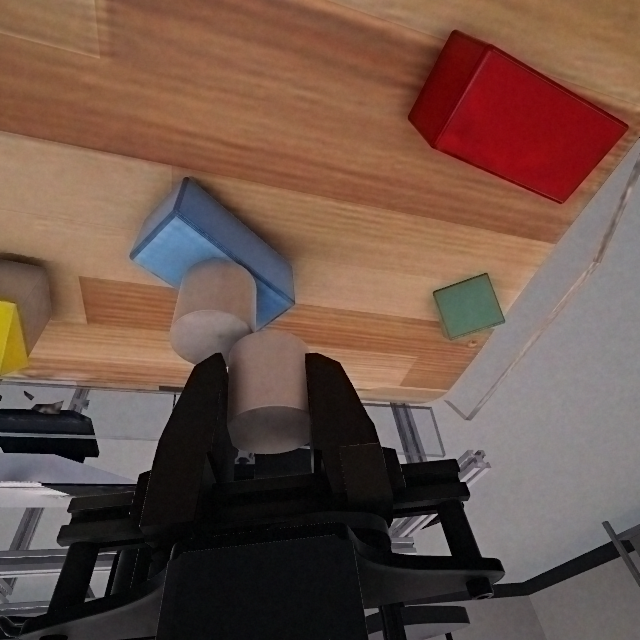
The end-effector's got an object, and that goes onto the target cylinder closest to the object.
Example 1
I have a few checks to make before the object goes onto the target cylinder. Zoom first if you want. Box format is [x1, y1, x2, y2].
[140, 210, 420, 490]
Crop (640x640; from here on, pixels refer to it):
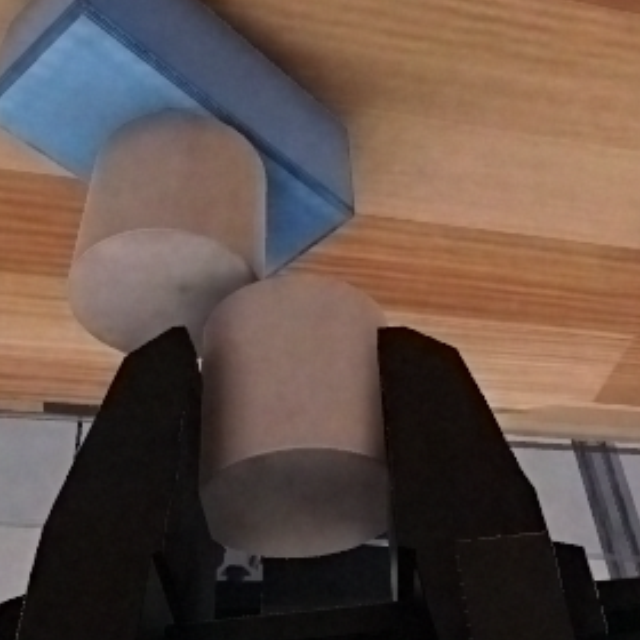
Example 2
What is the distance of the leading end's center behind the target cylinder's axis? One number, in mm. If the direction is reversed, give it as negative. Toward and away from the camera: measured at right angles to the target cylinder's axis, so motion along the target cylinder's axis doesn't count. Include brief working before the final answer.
Leading end at (297, 336), target cylinder at (167, 301)
Gap along the axis ≈ 2.4 mm
Pushed straight on, it lands at (297, 325)
Its miss has a component of 19.3 px away from the viewer
Scale that way ≈ 4.44 px/mm
Offset = 19.3 / 4.44 = 4.3 mm
Final answer: 4.3
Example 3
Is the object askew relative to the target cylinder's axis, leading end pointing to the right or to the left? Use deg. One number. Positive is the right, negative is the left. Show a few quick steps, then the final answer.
Leading end at (297, 336)
20 mm back along its center line: (300, 447)
If it were straight, that would be at (299, 445)
The difference has a component of 0.9 px to the right
At about 7.25 px/mm, that's 0.9 / 7.25 = 0.1 mm
Its rear end leans asin(0.1 / 20) = 0° that way
Final answer: 0
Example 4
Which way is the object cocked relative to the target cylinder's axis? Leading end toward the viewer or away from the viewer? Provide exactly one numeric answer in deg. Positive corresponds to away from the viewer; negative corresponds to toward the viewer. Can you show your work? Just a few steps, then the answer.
Leading end at (297, 336)
20 mm back along its center line: (300, 447)
If it were straight, that would be at (299, 445)
The difference has a component of 1.7 px away from the viewer
At about 4.2 px/mm, that's 1.7 / 4.2 = 0.4 mm
Its rear end leans asin(0.4 / 20) = 1° that way, so its leading end points toward the viewer
Final answer: -1
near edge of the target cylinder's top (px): (165, 230)
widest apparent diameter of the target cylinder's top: 199 px
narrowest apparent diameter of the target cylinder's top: 132 px
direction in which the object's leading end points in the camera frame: [-0.11, -0.70, 0.70]
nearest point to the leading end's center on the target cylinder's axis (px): (166, 313)
